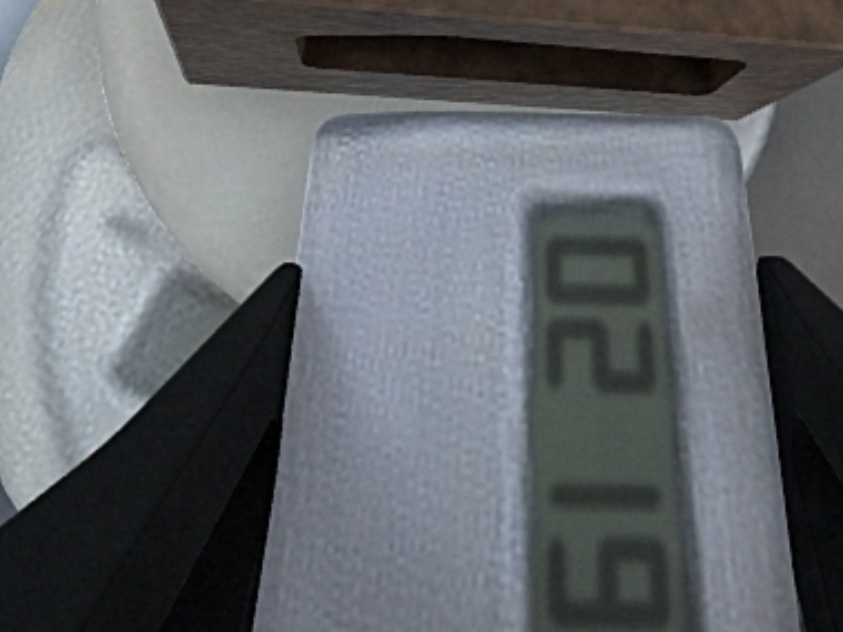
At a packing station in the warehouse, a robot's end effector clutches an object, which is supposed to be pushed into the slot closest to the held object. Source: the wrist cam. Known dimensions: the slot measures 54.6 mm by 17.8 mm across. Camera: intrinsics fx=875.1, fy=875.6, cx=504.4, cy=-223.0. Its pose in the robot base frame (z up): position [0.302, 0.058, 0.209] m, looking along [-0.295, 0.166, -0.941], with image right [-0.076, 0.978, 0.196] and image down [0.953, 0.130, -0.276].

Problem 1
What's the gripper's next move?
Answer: Turn the object 12 degrees clockwise, as seen from its back end. Shift the object 10.9 mm closer to the camera. Then slide it straight in.
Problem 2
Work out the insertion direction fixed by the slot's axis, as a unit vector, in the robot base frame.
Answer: [-0.96, 0.00, -0.28]
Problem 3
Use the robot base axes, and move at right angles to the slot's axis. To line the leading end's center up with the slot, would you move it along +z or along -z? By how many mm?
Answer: +z, 10.1 mm
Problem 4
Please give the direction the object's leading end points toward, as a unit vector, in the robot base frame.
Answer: [-0.96, 0.00, -0.29]
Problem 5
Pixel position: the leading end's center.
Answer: (526, 122)
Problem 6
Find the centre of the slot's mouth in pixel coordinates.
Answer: (523, 64)
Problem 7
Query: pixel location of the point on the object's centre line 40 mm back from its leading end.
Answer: (525, 528)
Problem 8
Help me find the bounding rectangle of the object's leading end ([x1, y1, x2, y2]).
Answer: [322, 106, 729, 138]
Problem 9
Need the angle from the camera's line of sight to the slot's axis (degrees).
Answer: 75 degrees
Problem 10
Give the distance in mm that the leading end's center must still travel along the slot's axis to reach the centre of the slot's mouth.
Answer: 4.5 mm
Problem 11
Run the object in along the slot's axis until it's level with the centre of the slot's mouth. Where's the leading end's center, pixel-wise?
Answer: (527, 86)
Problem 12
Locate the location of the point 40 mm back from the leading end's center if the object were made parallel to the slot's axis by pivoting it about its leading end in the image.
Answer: (525, 528)
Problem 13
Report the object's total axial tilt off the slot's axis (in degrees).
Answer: 0 degrees
